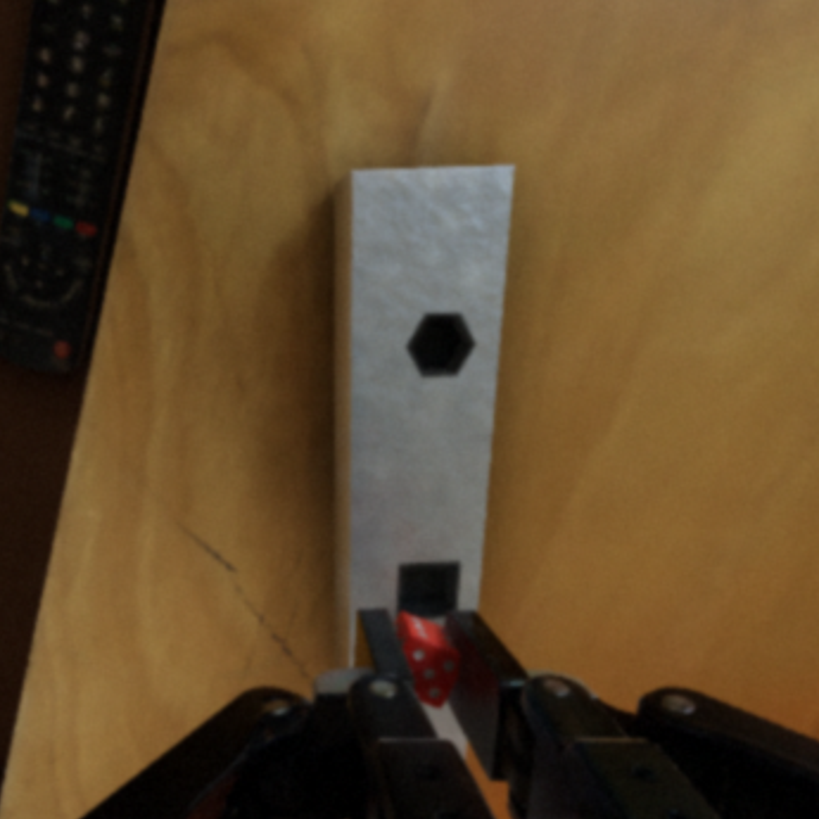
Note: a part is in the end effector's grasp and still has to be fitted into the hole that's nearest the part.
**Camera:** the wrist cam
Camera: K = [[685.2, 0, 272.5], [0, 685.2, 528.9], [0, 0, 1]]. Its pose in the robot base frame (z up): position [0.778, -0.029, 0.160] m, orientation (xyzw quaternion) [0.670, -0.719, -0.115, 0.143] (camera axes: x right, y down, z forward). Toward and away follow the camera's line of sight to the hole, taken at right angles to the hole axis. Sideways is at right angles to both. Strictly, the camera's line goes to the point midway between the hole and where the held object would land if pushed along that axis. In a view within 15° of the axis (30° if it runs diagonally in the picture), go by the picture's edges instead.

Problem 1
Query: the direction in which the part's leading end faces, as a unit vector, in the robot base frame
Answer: [-0.08, -0.05, -1.00]

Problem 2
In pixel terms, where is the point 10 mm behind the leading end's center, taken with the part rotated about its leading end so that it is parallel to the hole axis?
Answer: (425, 667)

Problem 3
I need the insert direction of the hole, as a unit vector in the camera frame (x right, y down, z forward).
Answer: [-0.05, -0.36, 0.93]

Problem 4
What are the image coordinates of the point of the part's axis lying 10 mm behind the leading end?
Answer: (423, 664)

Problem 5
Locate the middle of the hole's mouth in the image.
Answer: (428, 591)

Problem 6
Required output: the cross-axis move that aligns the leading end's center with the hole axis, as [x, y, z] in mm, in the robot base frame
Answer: [3.8, -8.7, 0.0]

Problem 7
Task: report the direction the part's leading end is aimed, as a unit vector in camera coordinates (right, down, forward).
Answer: [0.00, -0.29, 0.96]

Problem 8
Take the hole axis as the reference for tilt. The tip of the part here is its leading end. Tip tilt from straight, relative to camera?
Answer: 5° away from the camera.

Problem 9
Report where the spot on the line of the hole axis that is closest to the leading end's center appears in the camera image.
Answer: (450, 628)

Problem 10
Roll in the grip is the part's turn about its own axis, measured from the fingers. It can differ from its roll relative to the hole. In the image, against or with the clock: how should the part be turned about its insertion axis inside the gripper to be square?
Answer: against the clock

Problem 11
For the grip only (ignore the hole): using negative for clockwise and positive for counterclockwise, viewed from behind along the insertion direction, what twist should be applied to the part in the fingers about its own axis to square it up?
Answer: 22°

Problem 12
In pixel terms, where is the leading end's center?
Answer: (414, 645)

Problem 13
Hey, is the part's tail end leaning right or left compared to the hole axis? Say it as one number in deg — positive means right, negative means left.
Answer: -1

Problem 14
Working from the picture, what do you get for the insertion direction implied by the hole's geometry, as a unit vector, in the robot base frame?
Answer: [0.00, 0.00, -1.00]

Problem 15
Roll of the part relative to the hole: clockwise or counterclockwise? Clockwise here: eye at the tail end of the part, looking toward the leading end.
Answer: clockwise

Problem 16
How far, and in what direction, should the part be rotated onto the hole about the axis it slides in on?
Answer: 25 degrees counterclockwise

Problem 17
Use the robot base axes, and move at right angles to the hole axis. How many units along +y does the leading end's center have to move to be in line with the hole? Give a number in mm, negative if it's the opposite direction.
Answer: -8.7

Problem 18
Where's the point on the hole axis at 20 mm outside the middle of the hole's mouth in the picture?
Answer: (450, 627)

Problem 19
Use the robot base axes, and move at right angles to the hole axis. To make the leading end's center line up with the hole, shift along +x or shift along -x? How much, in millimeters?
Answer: +x, 3.8 mm

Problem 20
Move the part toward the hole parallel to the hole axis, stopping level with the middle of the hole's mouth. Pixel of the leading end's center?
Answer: (396, 606)
